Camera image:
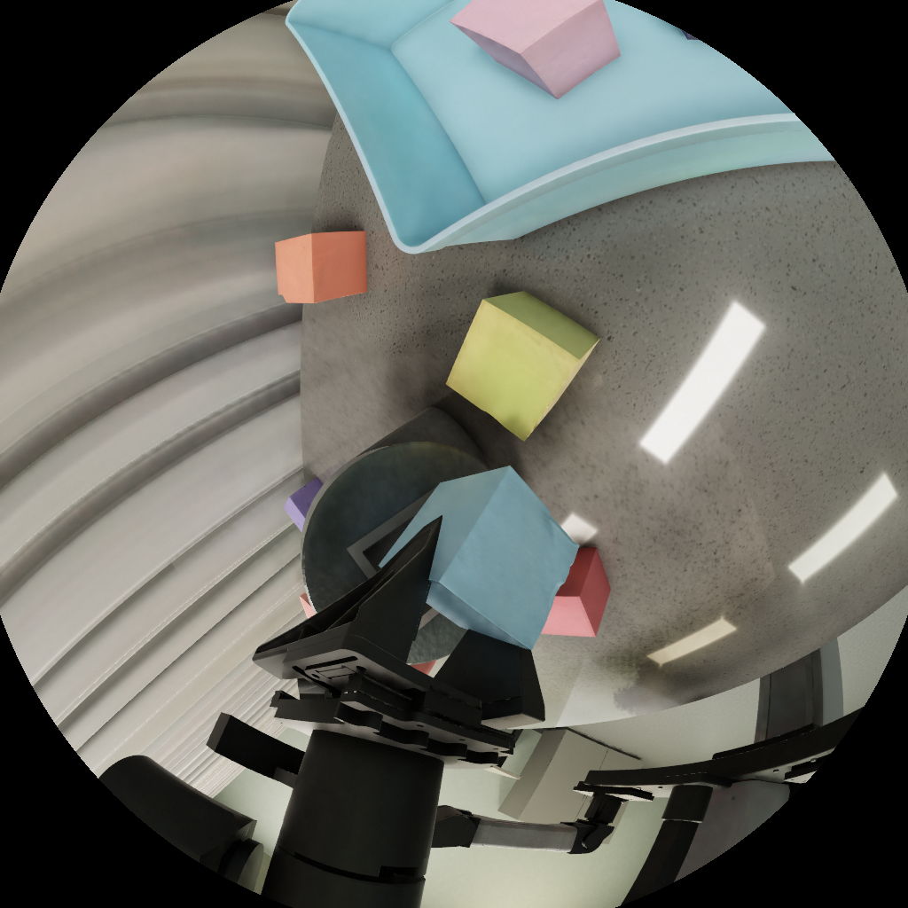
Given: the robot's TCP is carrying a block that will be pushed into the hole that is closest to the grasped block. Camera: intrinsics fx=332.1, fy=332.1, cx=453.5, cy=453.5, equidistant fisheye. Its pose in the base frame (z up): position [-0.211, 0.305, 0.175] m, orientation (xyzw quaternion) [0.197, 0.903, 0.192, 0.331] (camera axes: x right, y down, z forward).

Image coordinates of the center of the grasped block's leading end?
(448, 556)

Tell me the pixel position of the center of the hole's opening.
(425, 562)

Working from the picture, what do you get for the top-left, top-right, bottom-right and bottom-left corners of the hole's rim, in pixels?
(362, 552), (436, 498), (479, 569), (415, 621)

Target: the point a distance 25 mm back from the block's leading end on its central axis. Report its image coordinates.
(475, 559)

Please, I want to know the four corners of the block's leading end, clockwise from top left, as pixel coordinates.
(438, 481), (504, 547), (458, 626), (377, 565)

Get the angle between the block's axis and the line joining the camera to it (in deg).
33

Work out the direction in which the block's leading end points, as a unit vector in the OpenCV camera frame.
[-0.56, 0.20, 0.80]

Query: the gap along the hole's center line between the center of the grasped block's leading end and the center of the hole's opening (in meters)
0.0352

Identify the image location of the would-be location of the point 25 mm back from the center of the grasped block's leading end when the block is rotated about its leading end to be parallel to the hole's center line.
(470, 567)

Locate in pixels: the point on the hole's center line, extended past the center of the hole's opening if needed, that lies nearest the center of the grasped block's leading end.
(448, 577)

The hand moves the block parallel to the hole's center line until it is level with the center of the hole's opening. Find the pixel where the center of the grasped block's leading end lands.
(425, 544)

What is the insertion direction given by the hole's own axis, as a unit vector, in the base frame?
[0.93, 0.00, -0.37]

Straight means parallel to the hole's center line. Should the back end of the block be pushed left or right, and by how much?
Left, 7°

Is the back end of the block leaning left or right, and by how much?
Right, 7°

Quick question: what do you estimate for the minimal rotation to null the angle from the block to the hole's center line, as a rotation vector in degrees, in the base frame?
[-2, 11, -4]

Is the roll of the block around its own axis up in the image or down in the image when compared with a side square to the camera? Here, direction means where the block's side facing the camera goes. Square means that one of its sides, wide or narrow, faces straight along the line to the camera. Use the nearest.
Up

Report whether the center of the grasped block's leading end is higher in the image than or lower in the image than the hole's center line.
Higher

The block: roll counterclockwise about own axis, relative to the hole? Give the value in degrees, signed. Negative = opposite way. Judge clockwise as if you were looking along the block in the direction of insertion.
14

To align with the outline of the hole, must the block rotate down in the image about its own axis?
No

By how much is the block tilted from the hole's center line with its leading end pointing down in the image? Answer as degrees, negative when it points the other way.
10

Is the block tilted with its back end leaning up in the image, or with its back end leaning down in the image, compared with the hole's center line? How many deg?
10 degrees up

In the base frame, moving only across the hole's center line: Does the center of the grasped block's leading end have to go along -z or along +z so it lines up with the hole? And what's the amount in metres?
0.0068 m +z
